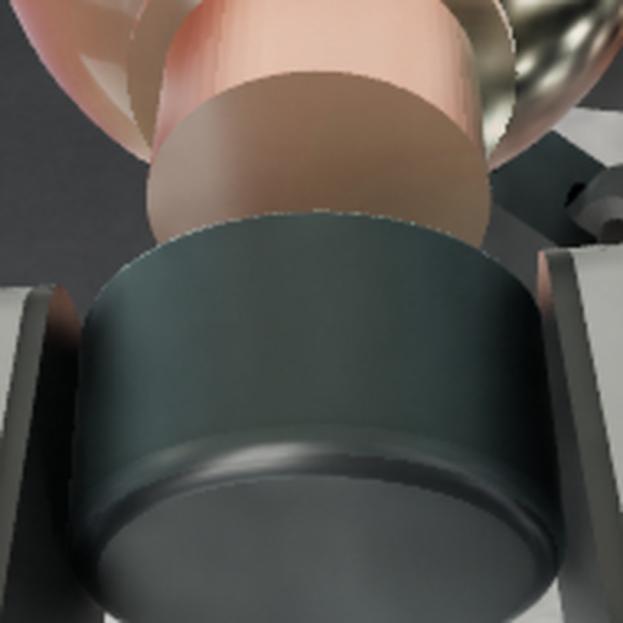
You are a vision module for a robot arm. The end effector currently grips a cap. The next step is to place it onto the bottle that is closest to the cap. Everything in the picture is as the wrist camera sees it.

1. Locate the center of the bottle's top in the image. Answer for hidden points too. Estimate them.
(317, 209)
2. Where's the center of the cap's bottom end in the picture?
(312, 352)
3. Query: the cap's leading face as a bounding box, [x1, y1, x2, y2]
[81, 207, 545, 465]
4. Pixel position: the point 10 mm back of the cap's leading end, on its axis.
(314, 486)
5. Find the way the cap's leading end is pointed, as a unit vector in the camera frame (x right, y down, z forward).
[0.01, -0.80, 0.60]
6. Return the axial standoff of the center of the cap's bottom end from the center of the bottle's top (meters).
0.014
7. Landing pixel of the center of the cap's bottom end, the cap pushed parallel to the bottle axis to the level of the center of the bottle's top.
(316, 213)
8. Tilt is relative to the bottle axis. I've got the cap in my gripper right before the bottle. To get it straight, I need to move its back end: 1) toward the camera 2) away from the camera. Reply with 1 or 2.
1
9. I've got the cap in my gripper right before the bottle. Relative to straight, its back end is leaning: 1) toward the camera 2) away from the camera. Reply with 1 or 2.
2
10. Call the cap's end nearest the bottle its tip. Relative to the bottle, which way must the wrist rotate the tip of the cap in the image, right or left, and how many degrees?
Right, 1.9 degrees
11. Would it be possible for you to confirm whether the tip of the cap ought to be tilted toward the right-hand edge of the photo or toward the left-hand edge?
It ought to be tilted toward the right-hand edge.
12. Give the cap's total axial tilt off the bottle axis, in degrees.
9.6
